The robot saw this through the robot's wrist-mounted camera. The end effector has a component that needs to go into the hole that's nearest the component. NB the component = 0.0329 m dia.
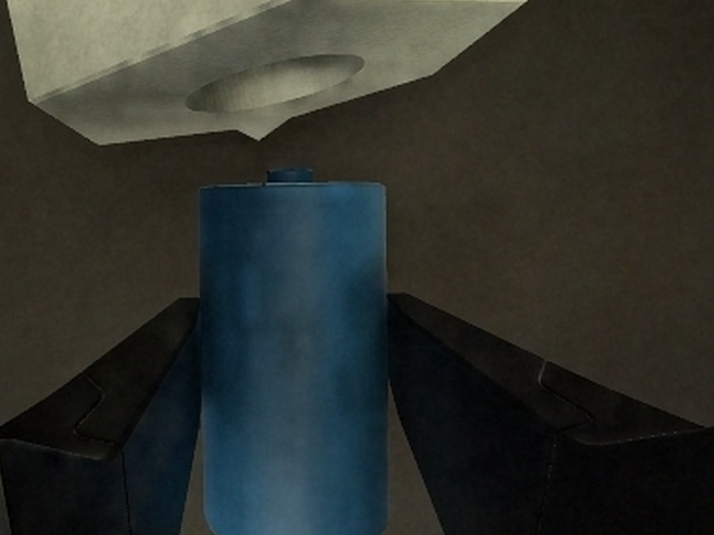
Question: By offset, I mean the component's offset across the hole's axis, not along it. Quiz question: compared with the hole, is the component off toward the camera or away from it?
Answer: Toward it
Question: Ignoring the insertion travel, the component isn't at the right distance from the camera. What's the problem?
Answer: It's too close to the camera.
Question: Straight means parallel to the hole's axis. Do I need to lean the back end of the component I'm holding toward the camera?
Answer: Yes.
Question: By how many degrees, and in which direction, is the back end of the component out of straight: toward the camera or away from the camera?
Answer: 2°, away from the camera
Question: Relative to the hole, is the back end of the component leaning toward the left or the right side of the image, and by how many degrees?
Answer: Toward the left side, 11 degrees
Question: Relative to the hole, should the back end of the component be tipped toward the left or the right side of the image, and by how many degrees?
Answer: Toward the right side, 11 degrees
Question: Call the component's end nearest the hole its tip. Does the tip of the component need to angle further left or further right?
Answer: Further left
